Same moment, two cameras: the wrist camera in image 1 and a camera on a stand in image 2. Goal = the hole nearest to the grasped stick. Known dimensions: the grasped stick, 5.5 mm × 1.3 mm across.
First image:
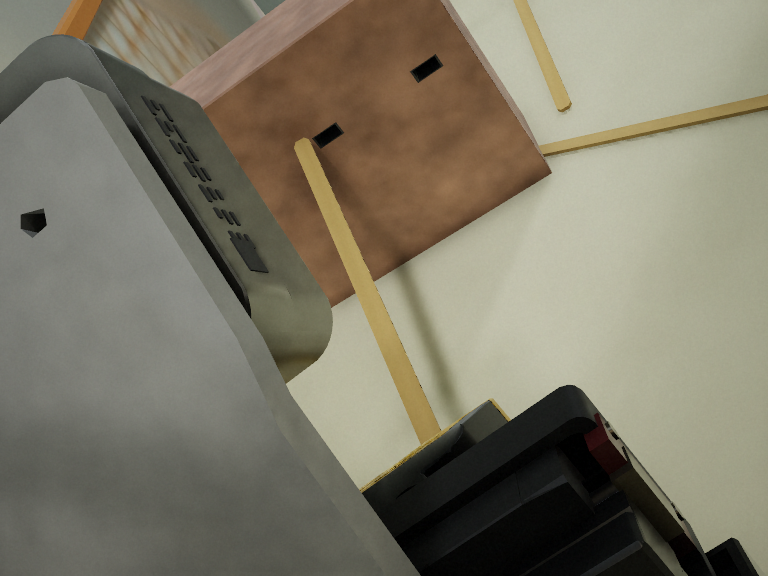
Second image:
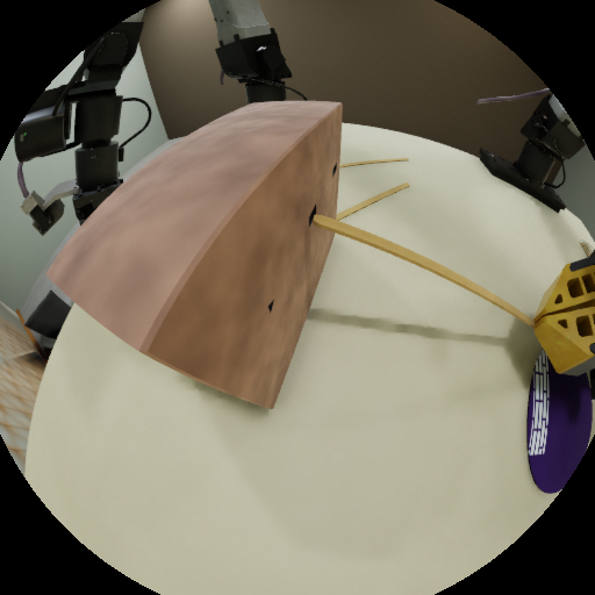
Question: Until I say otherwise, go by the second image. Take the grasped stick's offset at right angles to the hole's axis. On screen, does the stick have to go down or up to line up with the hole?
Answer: Up
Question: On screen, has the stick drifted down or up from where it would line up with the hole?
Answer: Down
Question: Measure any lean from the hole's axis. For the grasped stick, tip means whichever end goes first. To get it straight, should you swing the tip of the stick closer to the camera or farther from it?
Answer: farther
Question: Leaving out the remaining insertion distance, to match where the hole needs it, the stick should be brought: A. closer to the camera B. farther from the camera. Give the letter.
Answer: B
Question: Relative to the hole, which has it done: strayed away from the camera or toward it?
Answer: toward
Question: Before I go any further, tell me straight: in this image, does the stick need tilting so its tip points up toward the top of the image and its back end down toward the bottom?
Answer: No
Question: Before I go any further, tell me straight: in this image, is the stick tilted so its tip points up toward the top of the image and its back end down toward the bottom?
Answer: Yes
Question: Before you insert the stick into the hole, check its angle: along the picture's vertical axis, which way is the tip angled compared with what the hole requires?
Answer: Up
